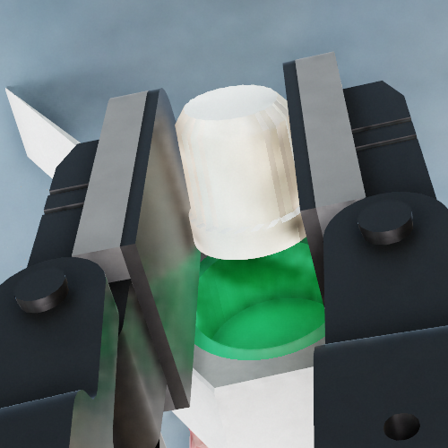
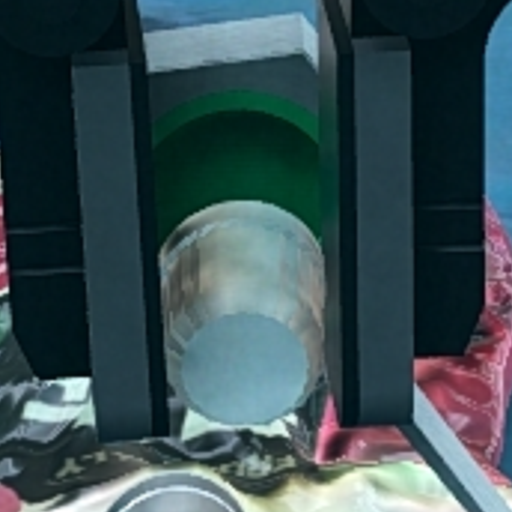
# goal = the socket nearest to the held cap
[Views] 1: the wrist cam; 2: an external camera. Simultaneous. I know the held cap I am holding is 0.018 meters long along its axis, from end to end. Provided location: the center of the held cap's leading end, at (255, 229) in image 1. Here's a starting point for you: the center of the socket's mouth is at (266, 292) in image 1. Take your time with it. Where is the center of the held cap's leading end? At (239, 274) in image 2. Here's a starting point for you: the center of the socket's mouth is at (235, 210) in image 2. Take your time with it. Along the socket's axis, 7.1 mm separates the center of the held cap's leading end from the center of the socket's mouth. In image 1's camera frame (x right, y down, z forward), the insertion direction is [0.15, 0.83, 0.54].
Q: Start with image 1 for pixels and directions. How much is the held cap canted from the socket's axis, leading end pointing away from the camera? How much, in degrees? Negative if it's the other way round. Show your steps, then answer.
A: Leading end at (255, 229)
10 mm back along its center line: (242, 158)
If it were straight, that would be at (242, 167)
The difference has a component of 10.5 px away from the camera
At about 4.71 px/mm, that's 10.5 / 4.71 = 2.2 mm
Its back end leans asin(2.2 / 10) = 13° that way, so its leading end points toward the camera
Answer: -13

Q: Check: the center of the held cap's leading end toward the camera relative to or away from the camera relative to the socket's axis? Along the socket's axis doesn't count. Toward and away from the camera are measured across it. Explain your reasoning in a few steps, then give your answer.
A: Image 1: leading end at (255, 229), socket at (266, 292)
Image 2: leading end at (239, 274), socket at (235, 210)
Let g be the gap along the axis, d the offset away from image 1's camera, and s the offset to the right in image 1
s ≈ 0.3 mm
In image 1 it looks 8.1 mm out along the axis: 0.74 g + 0.67 d = 8.1
In image 2 it looks 5.9 mm out along the axis: 0.26 g + 0.96 d + 0.12 s = 5.9
Solving: g = 7.2 mm, d = 4.2 mm
Answer: away
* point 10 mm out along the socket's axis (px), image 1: (254, 232)
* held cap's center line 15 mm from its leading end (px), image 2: (242, 353)
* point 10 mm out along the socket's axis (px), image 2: (236, 239)
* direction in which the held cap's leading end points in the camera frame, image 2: [-0.07, -0.52, 0.85]
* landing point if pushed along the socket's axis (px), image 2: (239, 253)
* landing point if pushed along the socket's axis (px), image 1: (264, 270)
